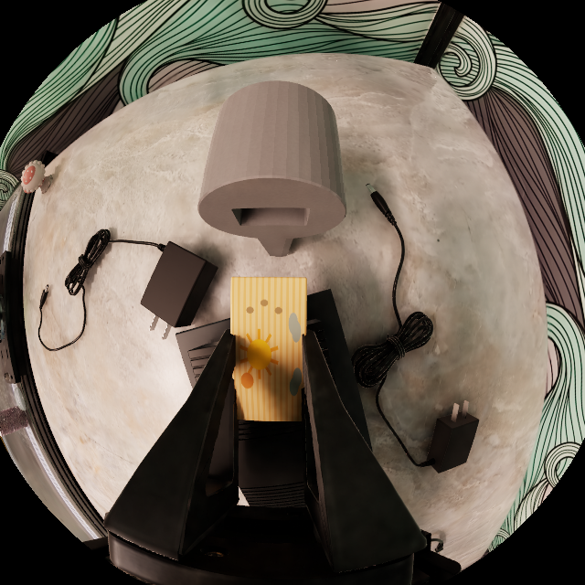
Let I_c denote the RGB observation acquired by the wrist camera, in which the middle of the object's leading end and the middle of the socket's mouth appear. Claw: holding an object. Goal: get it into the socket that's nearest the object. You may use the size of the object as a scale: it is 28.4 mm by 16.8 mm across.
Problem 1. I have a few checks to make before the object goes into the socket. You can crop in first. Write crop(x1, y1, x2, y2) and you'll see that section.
crop(130, 170, 460, 500)
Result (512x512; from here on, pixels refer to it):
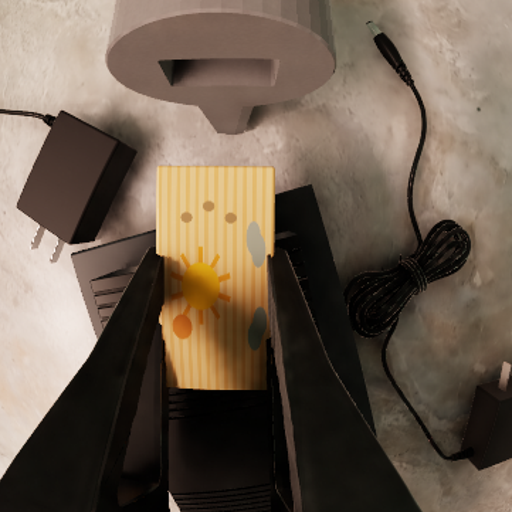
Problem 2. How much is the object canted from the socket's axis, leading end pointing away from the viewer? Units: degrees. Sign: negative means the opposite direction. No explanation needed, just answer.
-3
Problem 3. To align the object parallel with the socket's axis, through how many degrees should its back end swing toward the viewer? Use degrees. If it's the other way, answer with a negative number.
3
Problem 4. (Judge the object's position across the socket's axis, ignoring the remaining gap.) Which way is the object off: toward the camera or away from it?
Away from the camera, 5 mm.
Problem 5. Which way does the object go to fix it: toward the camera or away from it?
Toward the camera, 5 mm.
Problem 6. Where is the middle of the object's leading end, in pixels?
(217, 168)
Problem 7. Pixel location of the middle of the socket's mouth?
(220, 73)
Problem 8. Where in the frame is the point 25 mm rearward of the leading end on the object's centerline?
(216, 264)
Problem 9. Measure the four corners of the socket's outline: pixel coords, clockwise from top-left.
(157, 60), (280, 59), (274, 86), (171, 86)
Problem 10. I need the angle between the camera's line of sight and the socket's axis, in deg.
67°
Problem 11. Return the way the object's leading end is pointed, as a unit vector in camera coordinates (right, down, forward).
[0.01, -1.00, 0.02]
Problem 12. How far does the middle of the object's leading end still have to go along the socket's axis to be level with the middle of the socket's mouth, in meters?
0.024 m
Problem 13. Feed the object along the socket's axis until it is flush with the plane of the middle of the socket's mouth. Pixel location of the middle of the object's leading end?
(219, 79)
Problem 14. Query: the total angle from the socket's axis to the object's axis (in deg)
3°
